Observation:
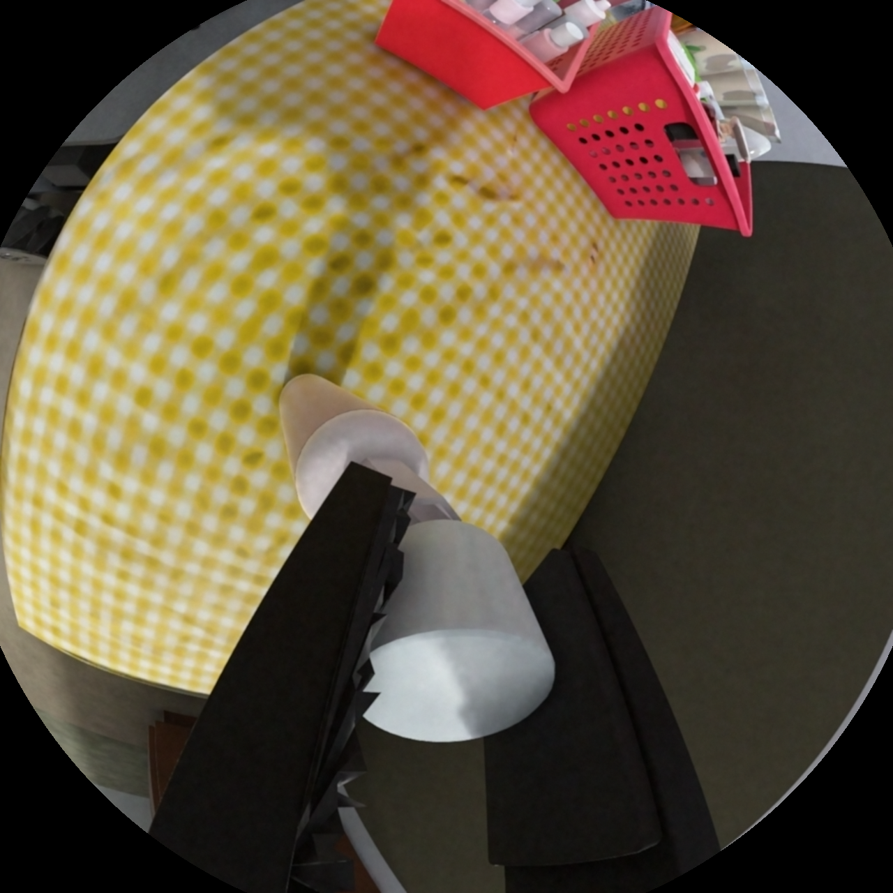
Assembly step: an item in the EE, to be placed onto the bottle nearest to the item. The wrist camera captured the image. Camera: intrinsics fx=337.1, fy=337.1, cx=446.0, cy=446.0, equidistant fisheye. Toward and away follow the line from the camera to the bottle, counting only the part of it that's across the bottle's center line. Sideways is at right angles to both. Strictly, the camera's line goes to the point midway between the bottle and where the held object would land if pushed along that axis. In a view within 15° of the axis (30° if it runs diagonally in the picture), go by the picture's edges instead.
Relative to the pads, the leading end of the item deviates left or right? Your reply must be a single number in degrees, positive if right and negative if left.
0

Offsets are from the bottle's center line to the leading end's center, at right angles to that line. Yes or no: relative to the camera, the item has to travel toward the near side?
Yes

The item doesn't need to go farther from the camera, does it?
No, it doesn't.

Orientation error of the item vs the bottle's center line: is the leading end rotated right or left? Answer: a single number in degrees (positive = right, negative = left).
20

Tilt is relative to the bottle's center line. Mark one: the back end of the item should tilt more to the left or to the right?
right

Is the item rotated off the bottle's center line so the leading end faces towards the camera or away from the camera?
away

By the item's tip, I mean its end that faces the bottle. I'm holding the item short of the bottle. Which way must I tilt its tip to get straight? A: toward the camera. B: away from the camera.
A
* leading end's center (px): [441, 581]
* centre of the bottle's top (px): [416, 543]
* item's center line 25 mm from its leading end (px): [452, 694]
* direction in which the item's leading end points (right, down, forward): [-0.06, -0.22, 0.97]
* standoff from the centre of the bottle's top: 8 mm
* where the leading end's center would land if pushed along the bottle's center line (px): [420, 556]
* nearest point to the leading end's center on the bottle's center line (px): [438, 568]
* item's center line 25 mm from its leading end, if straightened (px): [534, 679]
